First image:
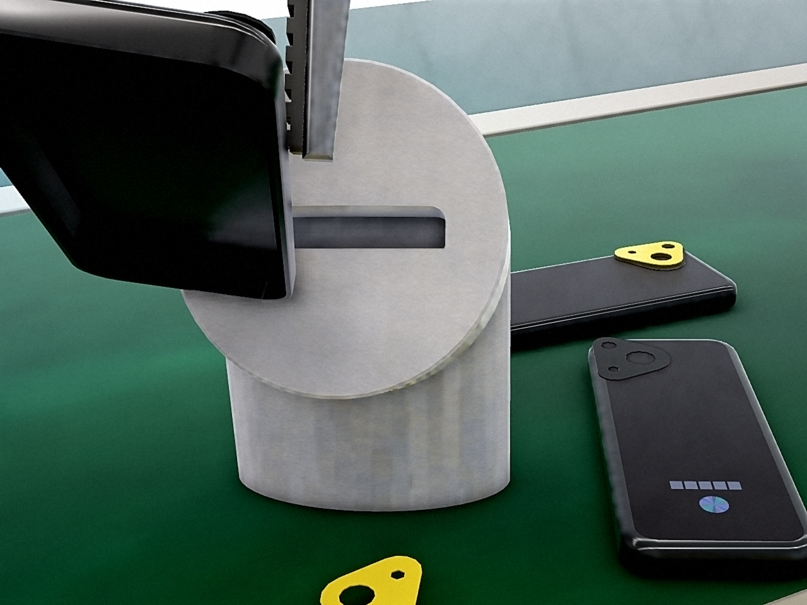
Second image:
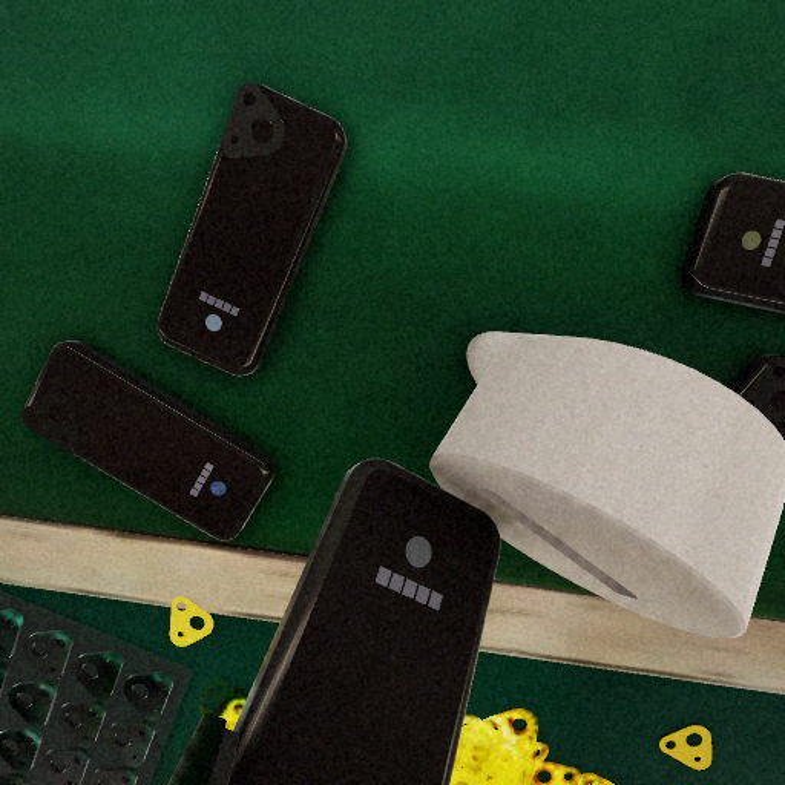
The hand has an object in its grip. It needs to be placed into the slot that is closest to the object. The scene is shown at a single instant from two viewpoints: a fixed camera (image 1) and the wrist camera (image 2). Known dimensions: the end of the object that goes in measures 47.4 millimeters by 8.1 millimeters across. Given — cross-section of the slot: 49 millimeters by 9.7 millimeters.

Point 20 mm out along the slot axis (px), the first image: x=319, y=215
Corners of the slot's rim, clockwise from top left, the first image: x=229, y=206, x=445, y=204, x=445, y=248, x=228, y=248
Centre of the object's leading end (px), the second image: x=433, y=487
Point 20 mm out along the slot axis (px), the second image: x=520, y=616
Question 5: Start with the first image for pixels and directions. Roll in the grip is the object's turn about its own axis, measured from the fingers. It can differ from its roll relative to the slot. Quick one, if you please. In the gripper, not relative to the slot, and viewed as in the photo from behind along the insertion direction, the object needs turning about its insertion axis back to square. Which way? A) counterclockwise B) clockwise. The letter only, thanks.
A
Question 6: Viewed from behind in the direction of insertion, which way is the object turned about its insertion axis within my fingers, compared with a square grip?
Clockwise
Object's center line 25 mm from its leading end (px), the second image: x=404, y=579
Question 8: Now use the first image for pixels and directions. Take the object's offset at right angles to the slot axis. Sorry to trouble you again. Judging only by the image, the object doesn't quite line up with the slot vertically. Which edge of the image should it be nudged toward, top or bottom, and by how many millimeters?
Top, 10.7 mm
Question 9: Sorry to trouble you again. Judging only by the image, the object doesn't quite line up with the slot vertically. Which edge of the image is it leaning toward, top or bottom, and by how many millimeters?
Bottom, 10.7 mm
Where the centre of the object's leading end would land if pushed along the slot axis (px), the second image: x=442, y=472
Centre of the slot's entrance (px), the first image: x=335, y=227
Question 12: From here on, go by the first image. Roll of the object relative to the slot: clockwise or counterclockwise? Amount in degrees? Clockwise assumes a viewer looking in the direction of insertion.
Clockwise, 6°
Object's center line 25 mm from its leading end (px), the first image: x=175, y=239
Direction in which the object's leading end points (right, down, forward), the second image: [0.34, -0.80, 0.49]
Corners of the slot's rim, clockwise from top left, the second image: x=472, y=488, x=488, y=487, x=644, y=601, x=616, y=593
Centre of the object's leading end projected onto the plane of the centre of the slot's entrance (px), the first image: x=195, y=275
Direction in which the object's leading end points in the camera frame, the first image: [-0.08, 0.25, 0.96]
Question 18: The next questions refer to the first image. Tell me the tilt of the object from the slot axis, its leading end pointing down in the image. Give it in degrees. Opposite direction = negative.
12
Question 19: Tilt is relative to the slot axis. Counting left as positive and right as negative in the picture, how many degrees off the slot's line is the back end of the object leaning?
-11°
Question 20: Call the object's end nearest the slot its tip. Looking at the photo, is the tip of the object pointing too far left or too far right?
It's pointing too far left.
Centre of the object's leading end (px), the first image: x=189, y=274
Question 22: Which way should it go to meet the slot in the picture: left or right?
Right
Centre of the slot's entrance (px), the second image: x=556, y=543
